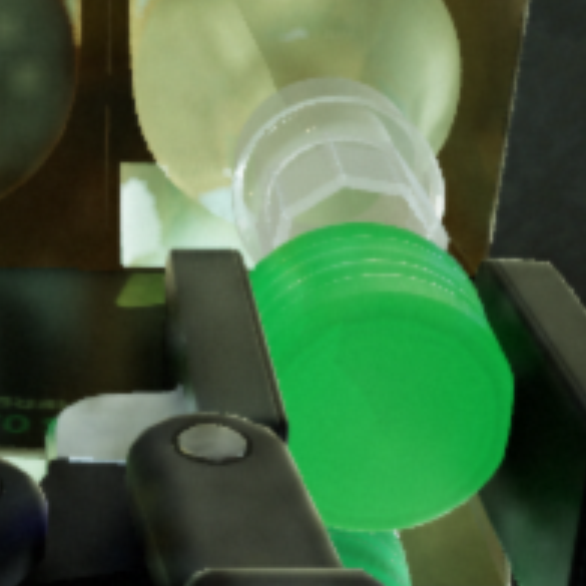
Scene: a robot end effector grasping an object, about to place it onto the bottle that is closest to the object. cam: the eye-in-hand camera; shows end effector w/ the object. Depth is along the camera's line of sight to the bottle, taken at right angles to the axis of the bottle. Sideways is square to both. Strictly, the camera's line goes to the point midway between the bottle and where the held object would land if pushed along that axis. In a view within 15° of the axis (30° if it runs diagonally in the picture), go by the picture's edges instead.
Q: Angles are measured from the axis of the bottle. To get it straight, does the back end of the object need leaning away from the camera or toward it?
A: Toward the camera

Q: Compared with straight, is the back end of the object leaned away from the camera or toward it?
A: Away from the camera

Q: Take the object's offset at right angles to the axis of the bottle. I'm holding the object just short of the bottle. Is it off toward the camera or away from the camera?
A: It's off toward the camera.

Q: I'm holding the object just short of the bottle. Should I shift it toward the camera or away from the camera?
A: I should shift it away from the camera.

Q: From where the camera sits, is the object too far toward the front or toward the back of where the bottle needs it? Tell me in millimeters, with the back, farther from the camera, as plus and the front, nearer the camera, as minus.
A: -2.5 mm

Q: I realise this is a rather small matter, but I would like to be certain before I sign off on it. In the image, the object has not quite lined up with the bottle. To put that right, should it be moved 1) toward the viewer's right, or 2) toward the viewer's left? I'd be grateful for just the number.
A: 1

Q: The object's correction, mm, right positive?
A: 3.2 mm

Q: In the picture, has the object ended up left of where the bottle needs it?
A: Yes
